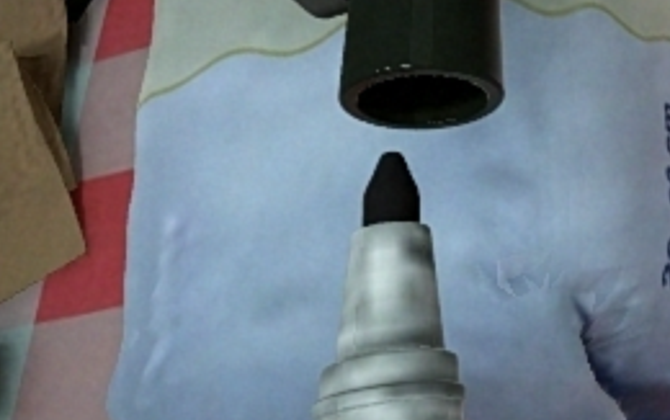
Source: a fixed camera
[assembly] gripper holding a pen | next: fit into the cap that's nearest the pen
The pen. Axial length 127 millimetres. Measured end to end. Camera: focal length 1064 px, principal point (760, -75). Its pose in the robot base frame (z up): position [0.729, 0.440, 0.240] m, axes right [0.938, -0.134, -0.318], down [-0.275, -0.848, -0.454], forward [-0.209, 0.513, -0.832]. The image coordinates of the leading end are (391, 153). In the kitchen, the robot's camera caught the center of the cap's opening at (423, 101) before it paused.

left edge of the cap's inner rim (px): (357, 102)
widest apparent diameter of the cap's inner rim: 129 px
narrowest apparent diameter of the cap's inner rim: 49 px
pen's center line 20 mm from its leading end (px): (390, 375)
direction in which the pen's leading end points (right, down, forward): [-0.16, -0.86, 0.48]
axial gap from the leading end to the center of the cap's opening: 6.9 mm
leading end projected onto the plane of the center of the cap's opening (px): (394, 87)
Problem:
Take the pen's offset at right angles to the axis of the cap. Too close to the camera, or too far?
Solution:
Too close.
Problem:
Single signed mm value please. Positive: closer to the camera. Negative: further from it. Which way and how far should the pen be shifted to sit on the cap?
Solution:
-3.7
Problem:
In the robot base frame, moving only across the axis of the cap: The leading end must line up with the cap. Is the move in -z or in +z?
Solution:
-z
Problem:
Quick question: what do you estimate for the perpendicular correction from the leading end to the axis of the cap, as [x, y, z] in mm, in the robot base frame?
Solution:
[0.2, 0.0, -4.6]
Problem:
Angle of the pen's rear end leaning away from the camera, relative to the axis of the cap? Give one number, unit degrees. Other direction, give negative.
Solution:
1
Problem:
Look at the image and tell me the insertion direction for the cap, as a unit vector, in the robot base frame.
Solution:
[0.00, 1.00, 0.00]
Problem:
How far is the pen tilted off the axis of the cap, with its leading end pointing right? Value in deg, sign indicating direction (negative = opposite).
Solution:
-2
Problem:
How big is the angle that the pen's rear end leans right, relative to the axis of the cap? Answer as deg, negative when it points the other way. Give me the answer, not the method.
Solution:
2
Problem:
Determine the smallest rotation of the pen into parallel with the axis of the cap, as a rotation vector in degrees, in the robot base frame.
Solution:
[-2, 0, -1]
